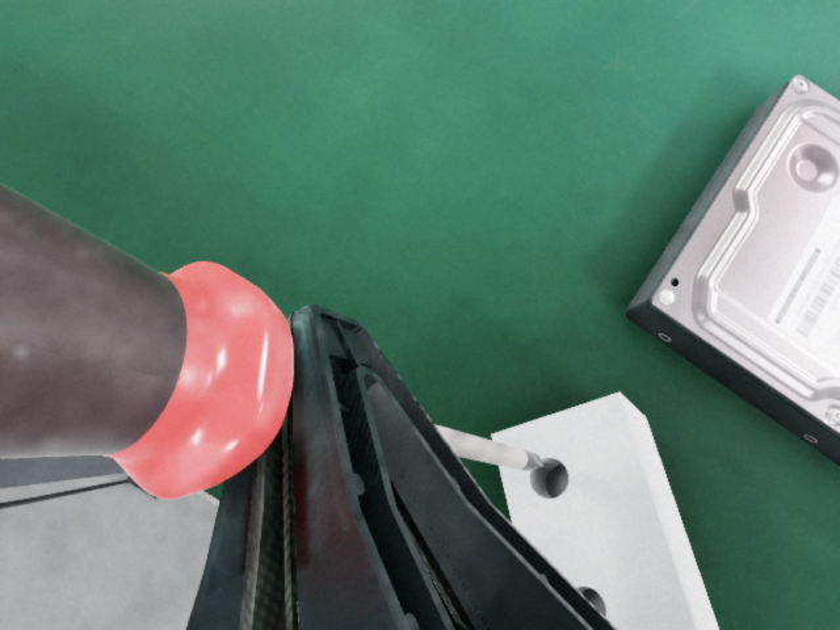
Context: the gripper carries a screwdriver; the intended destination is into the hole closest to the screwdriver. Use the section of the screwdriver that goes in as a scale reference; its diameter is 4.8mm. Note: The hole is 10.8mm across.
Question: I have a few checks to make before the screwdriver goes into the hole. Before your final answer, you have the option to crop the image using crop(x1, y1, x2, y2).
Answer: crop(480, 420, 620, 560)
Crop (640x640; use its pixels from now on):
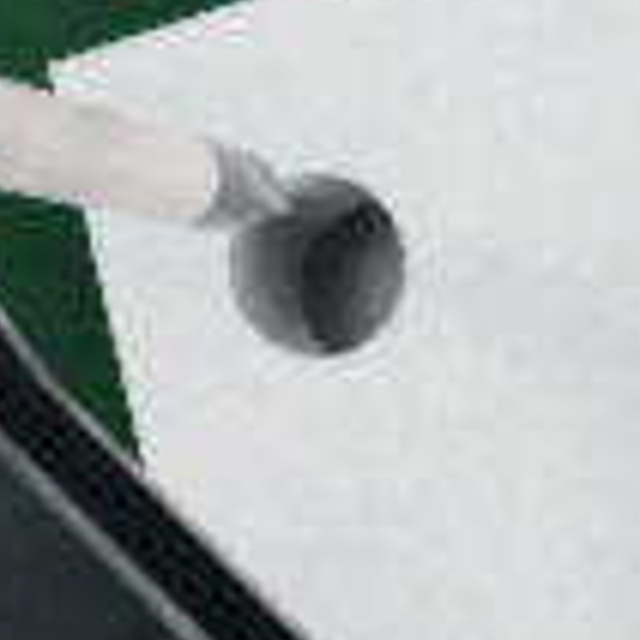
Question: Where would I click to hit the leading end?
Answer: (277,203)
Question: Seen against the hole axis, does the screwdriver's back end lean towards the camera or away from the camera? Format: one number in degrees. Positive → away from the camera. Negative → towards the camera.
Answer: 2
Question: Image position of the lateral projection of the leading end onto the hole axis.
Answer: (217,227)
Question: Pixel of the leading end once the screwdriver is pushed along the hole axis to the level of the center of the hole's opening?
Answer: (371,242)
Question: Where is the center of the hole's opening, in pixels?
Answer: (315,264)
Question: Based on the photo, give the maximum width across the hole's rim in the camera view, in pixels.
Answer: 186 px
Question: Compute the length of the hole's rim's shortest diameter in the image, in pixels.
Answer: 176 px
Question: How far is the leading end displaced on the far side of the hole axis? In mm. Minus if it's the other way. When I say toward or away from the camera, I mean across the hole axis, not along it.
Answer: -2.7
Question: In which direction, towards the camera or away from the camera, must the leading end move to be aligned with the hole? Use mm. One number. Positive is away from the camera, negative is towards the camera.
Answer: 2.7
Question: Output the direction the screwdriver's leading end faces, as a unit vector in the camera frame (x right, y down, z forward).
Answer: [0.51, 0.28, 0.81]
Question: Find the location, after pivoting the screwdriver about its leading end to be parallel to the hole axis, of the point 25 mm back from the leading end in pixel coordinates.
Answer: (102,131)
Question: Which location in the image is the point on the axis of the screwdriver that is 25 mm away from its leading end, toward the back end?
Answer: (82,149)
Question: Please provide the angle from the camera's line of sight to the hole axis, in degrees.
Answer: 19°
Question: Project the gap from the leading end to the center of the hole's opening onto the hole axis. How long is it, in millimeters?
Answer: 16.7 mm
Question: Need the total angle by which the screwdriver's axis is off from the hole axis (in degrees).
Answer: 3°
